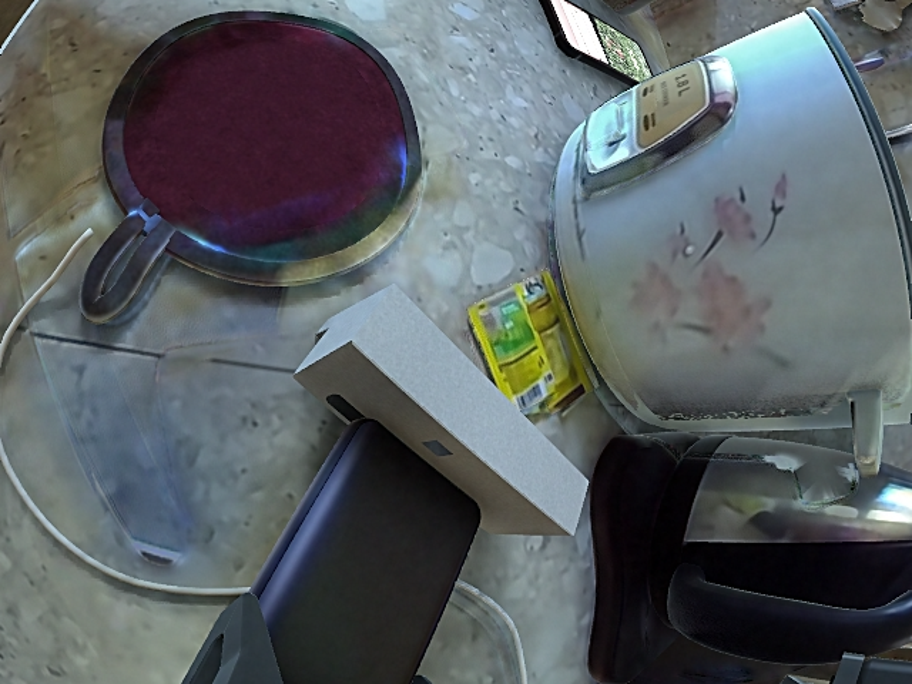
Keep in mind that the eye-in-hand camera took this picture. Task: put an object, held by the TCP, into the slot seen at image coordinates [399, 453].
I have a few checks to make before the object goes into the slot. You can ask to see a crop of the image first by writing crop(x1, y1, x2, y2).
crop(190, 224, 650, 684)
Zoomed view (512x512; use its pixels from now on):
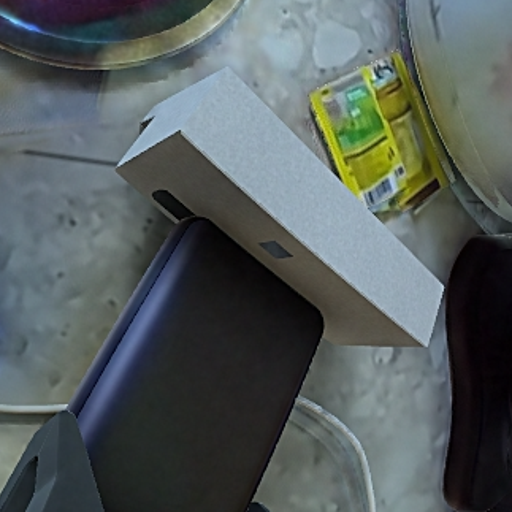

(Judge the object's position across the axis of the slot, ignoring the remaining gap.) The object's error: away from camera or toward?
Toward the camera.

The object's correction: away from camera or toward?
Away from the camera.

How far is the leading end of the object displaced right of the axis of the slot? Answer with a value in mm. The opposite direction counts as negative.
10.2

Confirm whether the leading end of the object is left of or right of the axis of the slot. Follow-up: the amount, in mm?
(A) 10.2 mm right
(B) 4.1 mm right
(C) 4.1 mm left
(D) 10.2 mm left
A

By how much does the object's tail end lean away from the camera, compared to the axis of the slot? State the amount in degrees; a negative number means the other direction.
-1

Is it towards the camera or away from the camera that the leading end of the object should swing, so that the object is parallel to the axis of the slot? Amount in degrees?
towards, 1°
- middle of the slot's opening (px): [233, 256]
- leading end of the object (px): [262, 267]
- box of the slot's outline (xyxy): [148, 187, 311, 308]
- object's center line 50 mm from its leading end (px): [194, 406]

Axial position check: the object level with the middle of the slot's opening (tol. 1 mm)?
yes
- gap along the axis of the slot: 0.1 mm
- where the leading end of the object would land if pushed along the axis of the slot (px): [262, 267]
